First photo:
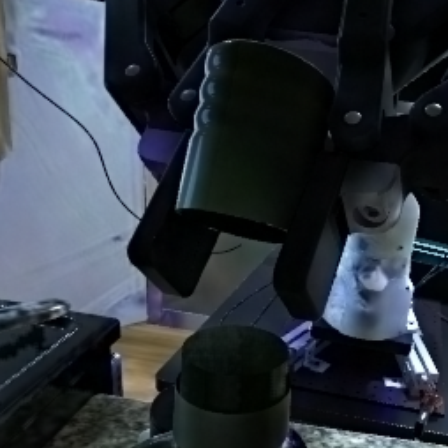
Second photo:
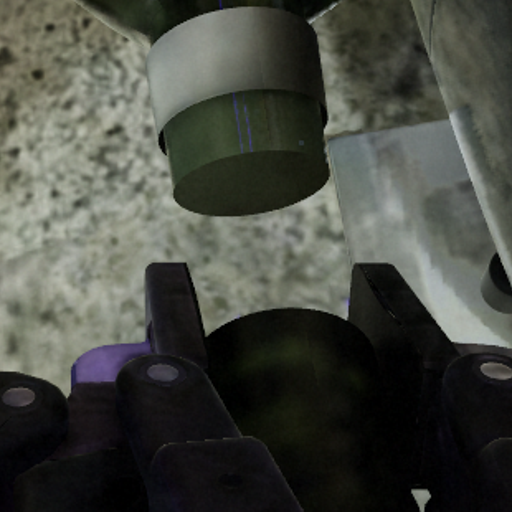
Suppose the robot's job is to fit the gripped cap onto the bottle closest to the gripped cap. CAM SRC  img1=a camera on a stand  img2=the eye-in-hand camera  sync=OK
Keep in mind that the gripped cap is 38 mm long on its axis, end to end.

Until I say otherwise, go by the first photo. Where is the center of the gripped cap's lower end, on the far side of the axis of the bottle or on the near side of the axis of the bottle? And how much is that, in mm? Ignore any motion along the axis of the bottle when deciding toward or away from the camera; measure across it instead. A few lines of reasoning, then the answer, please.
The first photo: leading end at [243, 228], bottle at [237, 348]
The second photo: leading end at [279, 374], bottle at [251, 185]
Let g be the gap along the axis, d the offset away from the first photo's camera, and s the offset to the right in the first photo
s ≈ -0.3 mm
In the first photo it looks 28.8 mm out along the axis: 0.87 g + 0.49 d = 28.8
In the second photo it looks 30.6 mm out along the axis: 0.92 g - 0.39 d - 0.1 s = 30.6
Solving: g = 33.2 mm, d = -0.1 mm
Answer: 0.1 mm to the near side
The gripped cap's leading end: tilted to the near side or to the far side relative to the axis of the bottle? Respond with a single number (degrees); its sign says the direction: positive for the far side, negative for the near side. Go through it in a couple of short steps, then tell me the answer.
If it were straight, the gripped cap would be seen about 73° from end-on
It's seen about 99° from end-on
Its back end leans 99 - 73 = 26° to the far side, so its leading end points to the near side
Answer: -26
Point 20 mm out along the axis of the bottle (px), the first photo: [241, 279]
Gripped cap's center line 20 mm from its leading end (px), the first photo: [259, 147]
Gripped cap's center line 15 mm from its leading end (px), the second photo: [294, 451]
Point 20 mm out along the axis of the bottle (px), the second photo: [268, 295]
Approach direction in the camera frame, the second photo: [-0.08, -0.92, 0.39]
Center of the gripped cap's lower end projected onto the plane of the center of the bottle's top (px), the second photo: [249, 186]
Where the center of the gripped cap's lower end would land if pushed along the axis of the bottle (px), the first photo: [236, 348]
